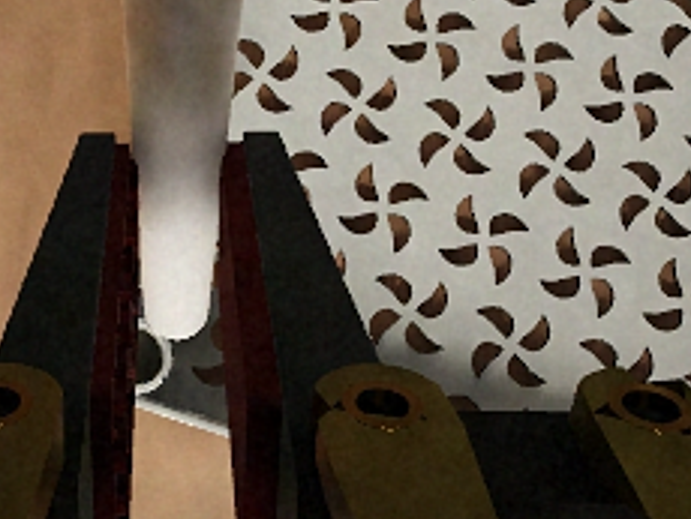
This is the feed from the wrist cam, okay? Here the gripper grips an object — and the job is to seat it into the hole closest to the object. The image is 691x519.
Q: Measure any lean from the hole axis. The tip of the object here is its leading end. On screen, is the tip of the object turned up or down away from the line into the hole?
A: down

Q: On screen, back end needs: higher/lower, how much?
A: Lower, 11.9°

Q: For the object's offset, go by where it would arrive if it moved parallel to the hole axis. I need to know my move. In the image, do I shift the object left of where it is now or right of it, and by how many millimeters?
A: Left of it, 7.3 mm

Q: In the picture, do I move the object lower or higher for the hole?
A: Move it lower in the picture.

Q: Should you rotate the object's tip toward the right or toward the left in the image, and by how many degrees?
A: Toward the left, 3.7°
